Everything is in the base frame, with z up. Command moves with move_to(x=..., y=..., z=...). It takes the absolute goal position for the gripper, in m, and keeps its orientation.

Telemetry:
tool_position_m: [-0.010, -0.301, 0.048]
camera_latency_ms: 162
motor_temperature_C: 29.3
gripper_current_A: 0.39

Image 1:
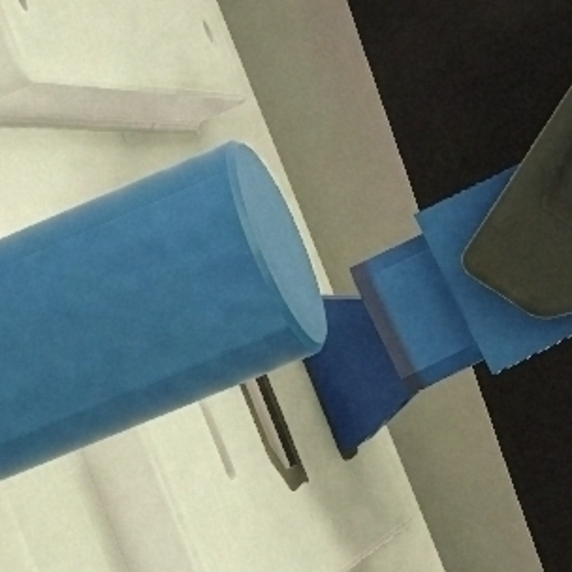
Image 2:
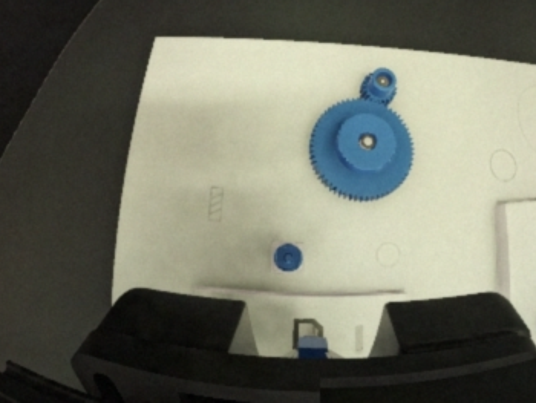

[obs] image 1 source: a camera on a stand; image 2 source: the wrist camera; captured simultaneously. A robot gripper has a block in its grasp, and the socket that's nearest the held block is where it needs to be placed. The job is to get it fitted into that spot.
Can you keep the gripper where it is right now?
move_to(x=-0.010, y=-0.301, z=0.048)
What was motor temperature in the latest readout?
29.3 C
